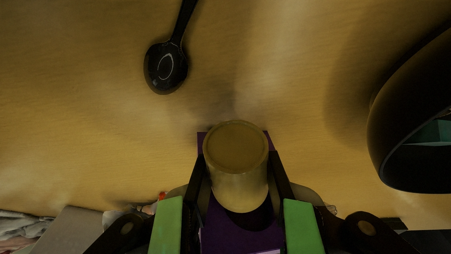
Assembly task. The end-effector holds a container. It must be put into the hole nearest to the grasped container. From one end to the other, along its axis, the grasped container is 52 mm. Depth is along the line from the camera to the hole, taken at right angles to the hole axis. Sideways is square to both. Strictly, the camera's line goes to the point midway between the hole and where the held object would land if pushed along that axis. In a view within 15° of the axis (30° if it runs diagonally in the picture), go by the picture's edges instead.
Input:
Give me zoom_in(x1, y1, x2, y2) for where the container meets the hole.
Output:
zoom_in(170, 94, 330, 254)
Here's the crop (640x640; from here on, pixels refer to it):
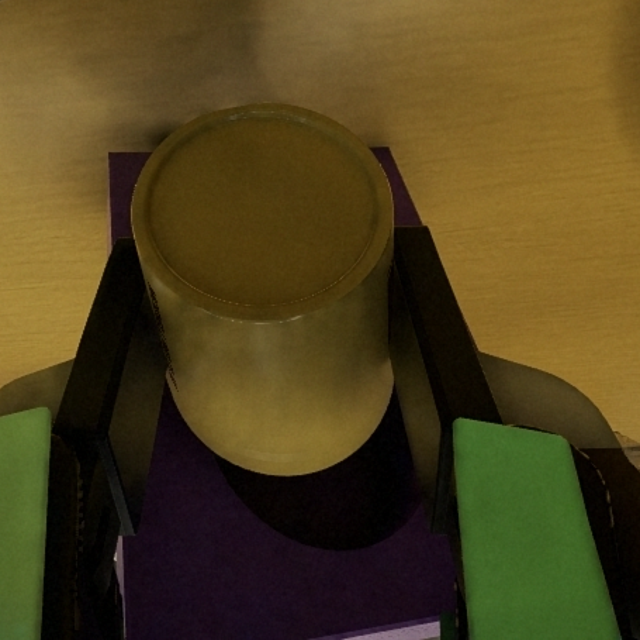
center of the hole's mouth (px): (318, 408)

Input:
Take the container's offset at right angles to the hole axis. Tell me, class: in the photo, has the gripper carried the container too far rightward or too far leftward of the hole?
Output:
It has carried it too far leftward.

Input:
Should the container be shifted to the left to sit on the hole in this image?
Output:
No
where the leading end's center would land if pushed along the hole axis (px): (265, 373)

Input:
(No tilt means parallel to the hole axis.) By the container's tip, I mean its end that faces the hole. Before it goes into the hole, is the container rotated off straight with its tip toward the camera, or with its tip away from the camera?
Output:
It's rotated with its tip away from the camera.
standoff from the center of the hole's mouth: 12 mm

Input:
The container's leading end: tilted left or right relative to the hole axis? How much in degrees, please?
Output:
right, 12 degrees
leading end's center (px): (277, 347)
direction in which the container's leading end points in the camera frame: [0.12, 0.68, 0.73]
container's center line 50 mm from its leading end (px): (258, 196)
